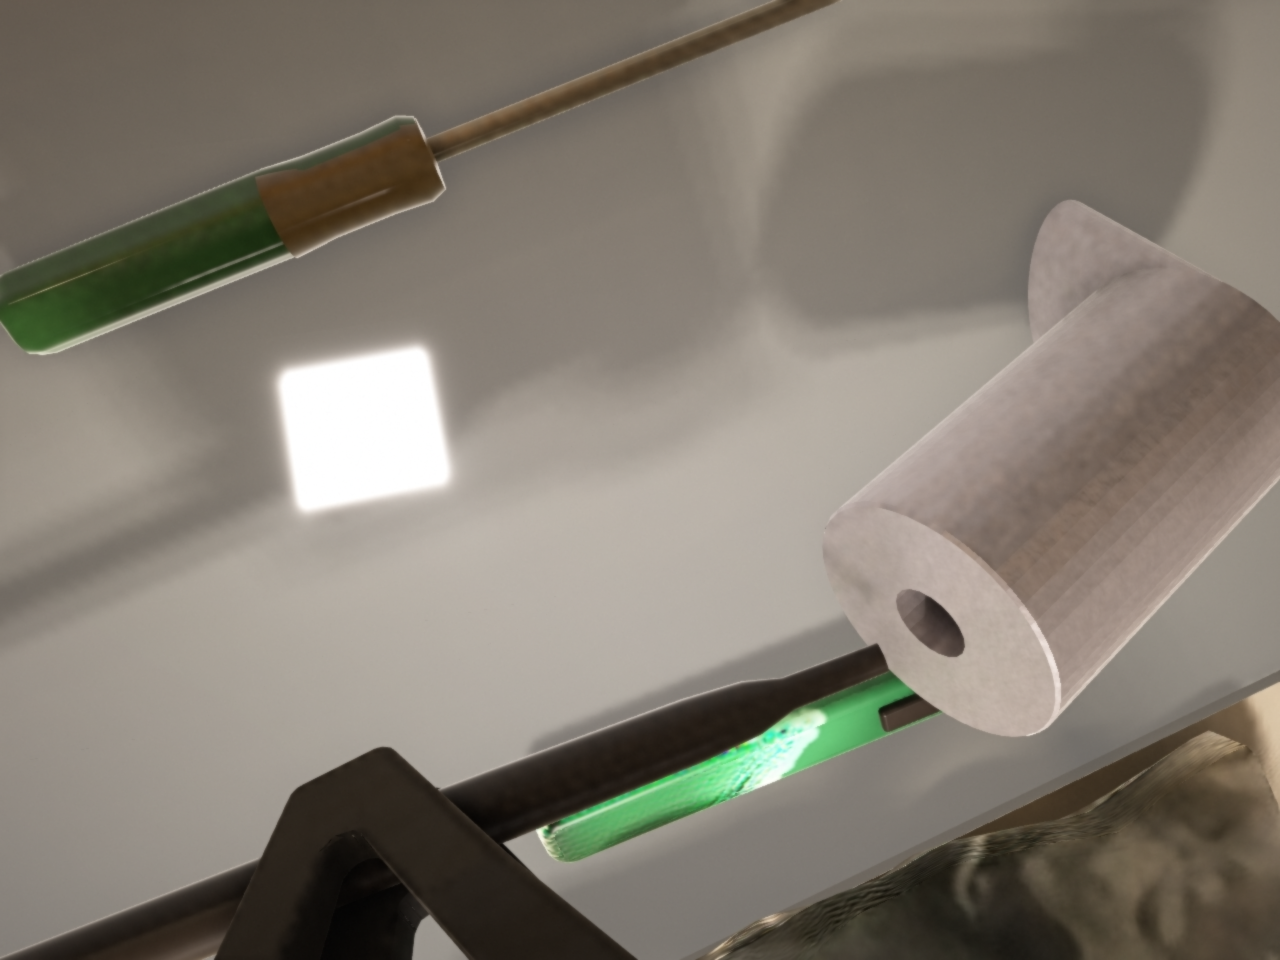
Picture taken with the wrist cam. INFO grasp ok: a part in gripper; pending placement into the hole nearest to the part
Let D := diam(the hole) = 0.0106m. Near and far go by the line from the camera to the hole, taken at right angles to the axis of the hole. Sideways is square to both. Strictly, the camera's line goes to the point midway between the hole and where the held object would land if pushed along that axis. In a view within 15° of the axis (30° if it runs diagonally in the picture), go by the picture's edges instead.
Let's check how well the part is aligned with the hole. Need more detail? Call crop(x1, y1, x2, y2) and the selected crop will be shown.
crop(630, 540, 1030, 940)
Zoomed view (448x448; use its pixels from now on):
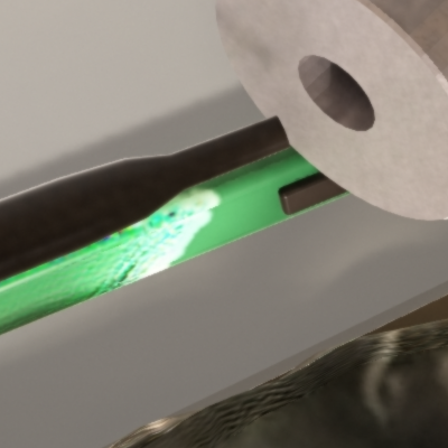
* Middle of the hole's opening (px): (335, 93)
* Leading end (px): (282, 131)
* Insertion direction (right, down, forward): [0.74, -0.56, 0.37]
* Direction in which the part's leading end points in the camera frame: [0.93, -0.36, -0.01]
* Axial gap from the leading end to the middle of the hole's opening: 6 mm
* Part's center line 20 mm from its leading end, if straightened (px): (161, 245)
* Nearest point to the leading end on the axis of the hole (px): (303, 123)
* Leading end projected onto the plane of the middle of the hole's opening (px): (313, 101)
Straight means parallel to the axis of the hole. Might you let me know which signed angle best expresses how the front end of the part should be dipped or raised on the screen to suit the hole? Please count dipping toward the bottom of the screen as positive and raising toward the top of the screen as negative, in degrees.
-22°
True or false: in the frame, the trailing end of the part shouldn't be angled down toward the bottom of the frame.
False
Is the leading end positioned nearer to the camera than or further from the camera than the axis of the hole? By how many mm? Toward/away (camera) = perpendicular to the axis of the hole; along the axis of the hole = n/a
5 mm further
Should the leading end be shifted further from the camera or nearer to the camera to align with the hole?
Nearer
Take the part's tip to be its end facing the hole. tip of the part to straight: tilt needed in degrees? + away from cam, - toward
+17°
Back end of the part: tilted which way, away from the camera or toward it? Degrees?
Away from the camera, 17°
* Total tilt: 27 degrees
